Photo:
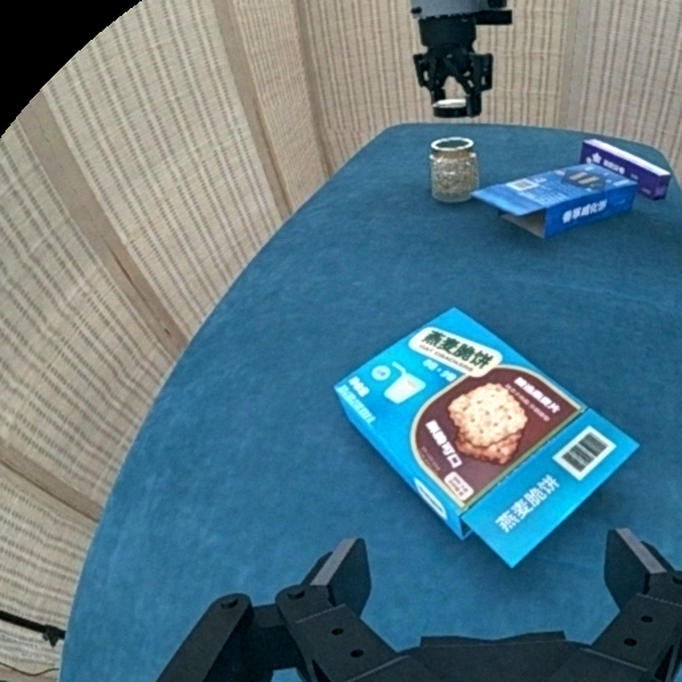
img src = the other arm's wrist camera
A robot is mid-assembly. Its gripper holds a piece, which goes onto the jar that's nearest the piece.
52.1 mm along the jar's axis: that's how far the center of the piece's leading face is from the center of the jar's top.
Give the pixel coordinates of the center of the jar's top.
(452, 143)
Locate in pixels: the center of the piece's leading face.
(455, 113)
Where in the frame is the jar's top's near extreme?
(452, 149)
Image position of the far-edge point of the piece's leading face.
(455, 109)
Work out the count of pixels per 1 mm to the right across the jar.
0.7
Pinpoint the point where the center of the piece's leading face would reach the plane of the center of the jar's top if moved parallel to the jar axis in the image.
(456, 143)
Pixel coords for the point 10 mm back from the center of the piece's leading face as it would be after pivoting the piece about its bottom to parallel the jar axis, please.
(455, 107)
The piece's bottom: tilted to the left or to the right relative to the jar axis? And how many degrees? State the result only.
0°
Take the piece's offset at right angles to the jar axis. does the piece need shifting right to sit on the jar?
no
